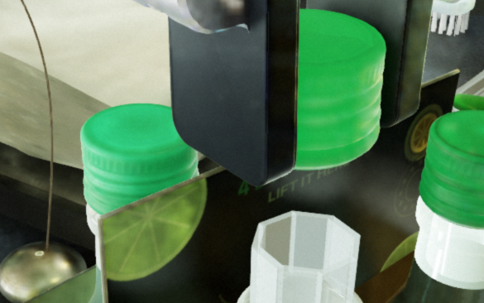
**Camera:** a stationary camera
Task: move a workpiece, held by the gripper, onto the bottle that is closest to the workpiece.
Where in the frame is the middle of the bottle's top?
[306, 241]
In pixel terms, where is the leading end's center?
[301, 135]
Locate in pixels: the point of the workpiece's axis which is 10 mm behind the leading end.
[304, 81]
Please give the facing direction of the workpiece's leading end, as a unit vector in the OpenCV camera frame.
[-0.02, 0.83, 0.56]
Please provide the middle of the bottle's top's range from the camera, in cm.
15.6 cm
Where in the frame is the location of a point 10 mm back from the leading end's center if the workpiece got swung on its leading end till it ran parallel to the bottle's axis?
[305, 80]
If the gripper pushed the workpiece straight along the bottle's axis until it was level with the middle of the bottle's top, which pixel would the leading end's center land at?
[295, 238]
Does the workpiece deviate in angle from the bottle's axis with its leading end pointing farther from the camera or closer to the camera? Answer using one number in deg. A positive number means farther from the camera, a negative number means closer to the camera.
+1.3
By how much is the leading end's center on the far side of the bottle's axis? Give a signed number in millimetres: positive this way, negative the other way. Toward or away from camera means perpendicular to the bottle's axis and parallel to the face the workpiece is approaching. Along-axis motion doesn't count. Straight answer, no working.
+1
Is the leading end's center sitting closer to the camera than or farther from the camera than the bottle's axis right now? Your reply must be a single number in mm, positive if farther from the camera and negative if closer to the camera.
+1
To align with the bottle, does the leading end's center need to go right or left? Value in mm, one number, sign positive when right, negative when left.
+2
